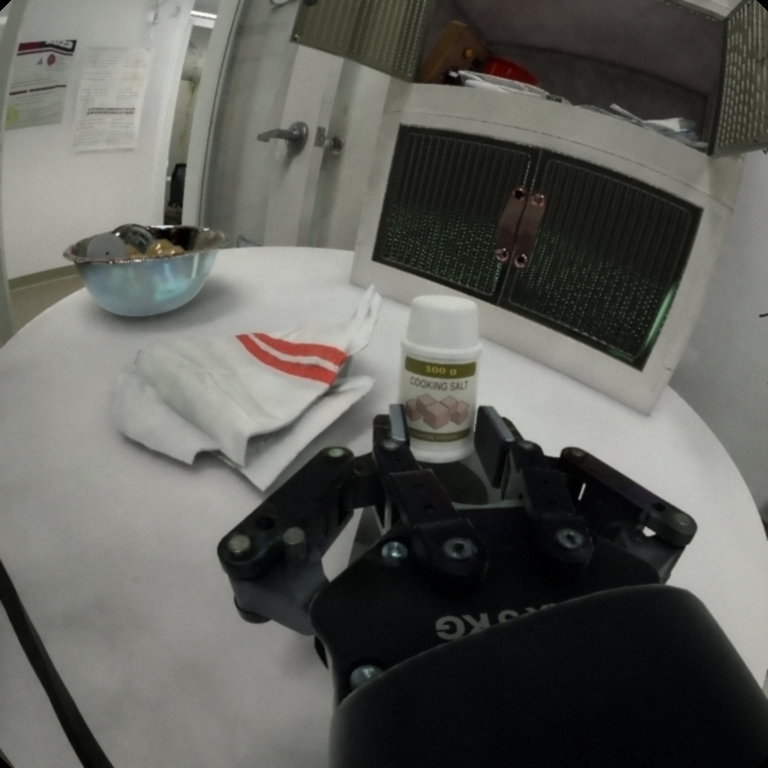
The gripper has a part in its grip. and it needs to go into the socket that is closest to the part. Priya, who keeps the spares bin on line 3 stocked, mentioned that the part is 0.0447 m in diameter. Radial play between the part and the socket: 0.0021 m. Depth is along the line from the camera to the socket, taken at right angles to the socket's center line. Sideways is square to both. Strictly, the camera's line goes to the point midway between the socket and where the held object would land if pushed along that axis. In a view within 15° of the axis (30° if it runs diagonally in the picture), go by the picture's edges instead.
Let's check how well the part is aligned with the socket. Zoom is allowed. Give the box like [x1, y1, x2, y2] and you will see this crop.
[230, 270, 570, 610]
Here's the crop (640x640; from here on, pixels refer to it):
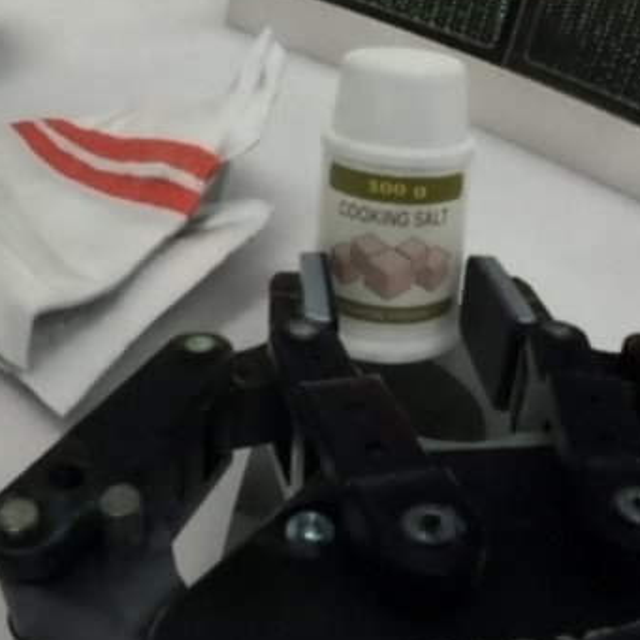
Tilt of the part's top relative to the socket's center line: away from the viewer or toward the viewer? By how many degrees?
away, 6°
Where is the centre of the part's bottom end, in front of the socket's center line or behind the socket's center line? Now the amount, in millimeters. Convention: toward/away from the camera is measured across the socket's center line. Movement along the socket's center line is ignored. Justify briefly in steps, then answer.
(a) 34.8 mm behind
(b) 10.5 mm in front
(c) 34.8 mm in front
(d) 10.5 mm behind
Leading end at (380, 319), socket at (402, 410)
Gap along the axis ≈ 18.3 mm
Pushed straight in, it lands at (363, 368)
Its miss has a component of 25.2 px away from the viewer
Scale that way ≈ 2.41 px/mm
Offset = 25.2 / 2.41 = 10.5 mm
Answer: d
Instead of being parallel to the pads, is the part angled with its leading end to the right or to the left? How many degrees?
0°
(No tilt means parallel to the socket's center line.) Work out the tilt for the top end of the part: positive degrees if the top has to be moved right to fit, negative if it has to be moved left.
+12°
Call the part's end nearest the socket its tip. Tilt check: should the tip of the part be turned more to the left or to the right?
left
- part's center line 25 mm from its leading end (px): (389, 233)
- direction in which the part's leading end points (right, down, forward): [-0.04, 0.93, 0.36]
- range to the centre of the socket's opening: 19.0 cm
